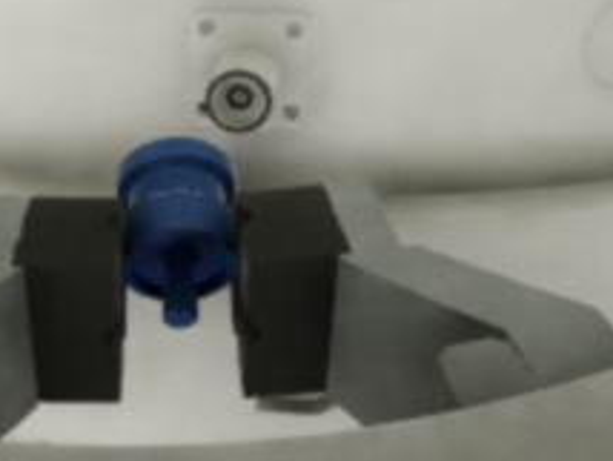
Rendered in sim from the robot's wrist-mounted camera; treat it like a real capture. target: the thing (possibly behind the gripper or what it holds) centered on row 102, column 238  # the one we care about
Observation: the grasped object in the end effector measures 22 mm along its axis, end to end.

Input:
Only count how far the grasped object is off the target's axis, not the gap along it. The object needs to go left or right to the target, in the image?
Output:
Right
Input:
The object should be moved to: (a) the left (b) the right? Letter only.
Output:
b
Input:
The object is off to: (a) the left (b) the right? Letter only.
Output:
a
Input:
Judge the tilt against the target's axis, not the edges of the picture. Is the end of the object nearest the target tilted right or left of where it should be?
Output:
left
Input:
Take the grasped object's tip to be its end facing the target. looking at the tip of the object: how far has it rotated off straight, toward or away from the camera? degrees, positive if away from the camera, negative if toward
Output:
-17.2°
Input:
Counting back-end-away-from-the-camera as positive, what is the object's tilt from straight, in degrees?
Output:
17.2 degrees
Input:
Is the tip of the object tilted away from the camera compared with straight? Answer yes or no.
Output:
no
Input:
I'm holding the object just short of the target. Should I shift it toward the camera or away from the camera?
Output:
I should shift it toward the camera.
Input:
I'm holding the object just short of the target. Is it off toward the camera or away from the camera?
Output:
It's off away from the camera.
